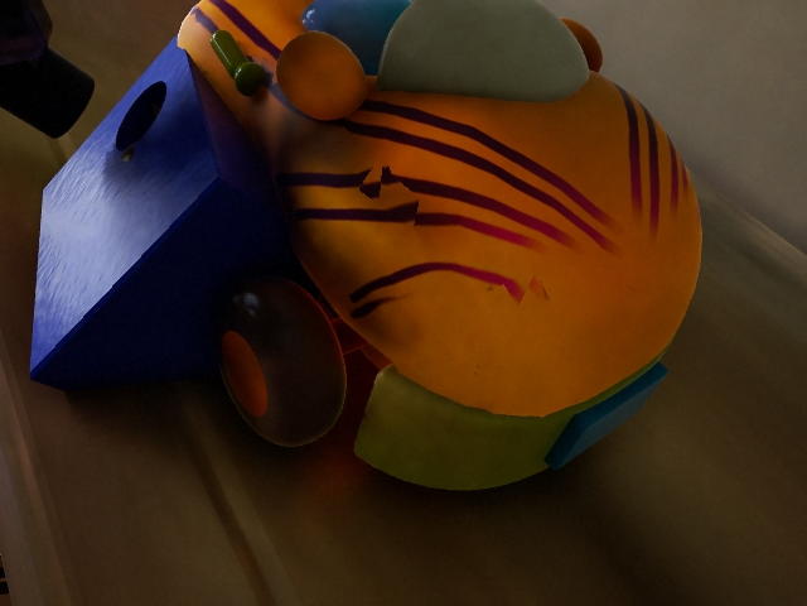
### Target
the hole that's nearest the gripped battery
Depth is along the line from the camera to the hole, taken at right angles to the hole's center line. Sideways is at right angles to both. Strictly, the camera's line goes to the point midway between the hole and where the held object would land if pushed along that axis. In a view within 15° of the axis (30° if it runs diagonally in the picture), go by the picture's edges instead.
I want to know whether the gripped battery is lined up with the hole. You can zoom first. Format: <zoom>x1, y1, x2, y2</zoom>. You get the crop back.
<zoom>0, 0, 250, 250</zoom>
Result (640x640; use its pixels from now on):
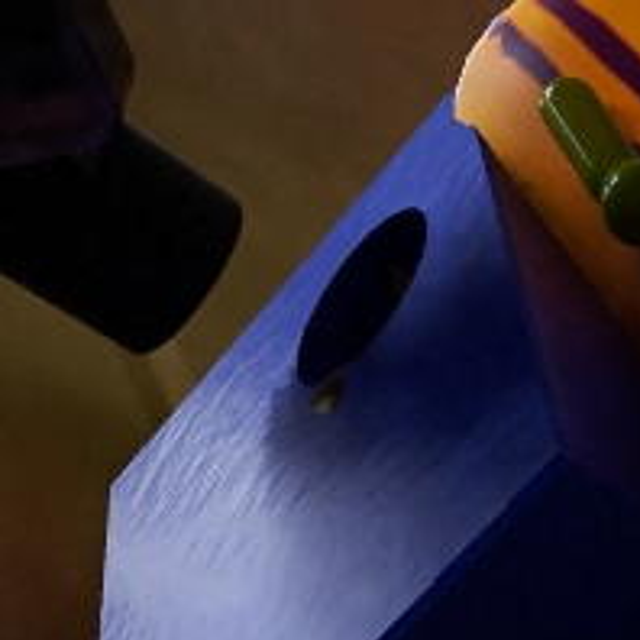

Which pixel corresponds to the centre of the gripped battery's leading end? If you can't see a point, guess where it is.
(190, 278)

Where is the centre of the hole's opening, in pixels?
(360, 296)

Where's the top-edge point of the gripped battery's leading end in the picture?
(243, 200)

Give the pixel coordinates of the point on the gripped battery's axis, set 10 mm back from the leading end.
(56, 191)

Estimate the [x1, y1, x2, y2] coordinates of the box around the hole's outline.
[296, 208, 427, 386]

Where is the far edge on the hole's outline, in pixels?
(331, 279)

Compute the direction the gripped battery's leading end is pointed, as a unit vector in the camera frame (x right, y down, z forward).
[0.60, 0.41, 0.69]

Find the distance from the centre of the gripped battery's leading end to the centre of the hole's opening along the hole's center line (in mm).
9

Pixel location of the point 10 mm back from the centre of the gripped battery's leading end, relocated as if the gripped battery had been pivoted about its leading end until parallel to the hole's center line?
(56, 192)

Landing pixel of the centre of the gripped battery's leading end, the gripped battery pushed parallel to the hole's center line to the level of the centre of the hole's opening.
(299, 348)

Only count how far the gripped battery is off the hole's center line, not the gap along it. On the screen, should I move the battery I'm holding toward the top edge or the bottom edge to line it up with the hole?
top

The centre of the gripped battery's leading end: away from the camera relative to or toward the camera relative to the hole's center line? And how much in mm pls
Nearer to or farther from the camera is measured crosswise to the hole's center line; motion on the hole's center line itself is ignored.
5 mm away

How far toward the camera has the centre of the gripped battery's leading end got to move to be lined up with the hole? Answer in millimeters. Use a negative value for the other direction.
5
